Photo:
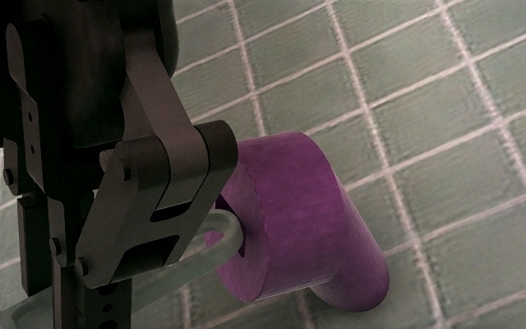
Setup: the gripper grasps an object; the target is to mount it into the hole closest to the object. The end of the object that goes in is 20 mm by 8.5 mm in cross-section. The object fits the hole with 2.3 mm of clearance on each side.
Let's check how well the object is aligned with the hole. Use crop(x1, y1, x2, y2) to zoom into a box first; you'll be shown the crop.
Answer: crop(180, 150, 300, 270)
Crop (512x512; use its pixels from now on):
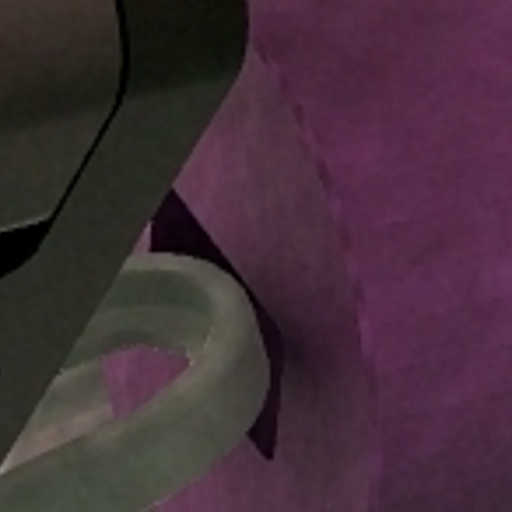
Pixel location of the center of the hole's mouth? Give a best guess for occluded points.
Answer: (213, 316)
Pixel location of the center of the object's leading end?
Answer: (247, 310)
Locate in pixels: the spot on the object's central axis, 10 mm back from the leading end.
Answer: (138, 370)
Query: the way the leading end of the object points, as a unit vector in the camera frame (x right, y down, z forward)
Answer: [0.83, -0.44, 0.34]
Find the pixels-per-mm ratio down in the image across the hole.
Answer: 12.4
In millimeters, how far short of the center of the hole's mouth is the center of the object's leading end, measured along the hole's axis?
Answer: 1.2 mm
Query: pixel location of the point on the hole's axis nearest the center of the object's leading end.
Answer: (200, 319)
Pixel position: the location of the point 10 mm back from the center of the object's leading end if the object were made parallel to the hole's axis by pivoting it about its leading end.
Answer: (130, 336)
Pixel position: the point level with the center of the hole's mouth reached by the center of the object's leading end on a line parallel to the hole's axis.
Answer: (261, 307)
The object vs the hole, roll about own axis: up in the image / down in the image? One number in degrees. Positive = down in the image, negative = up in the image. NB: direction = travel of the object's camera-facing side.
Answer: -1
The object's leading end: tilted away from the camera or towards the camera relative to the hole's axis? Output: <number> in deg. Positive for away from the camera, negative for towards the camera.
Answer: -6
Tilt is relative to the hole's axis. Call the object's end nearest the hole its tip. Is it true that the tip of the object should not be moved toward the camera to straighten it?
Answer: Yes
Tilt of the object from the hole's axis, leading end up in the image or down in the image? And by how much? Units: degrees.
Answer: 16 deg up
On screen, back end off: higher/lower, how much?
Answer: Lower, 16°
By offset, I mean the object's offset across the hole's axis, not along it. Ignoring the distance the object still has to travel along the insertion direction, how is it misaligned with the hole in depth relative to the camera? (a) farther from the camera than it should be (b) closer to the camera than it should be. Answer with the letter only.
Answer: b
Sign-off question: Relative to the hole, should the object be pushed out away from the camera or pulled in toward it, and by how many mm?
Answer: Out away from the camera, 9.7 mm
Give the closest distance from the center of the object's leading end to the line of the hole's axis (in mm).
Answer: 9.7
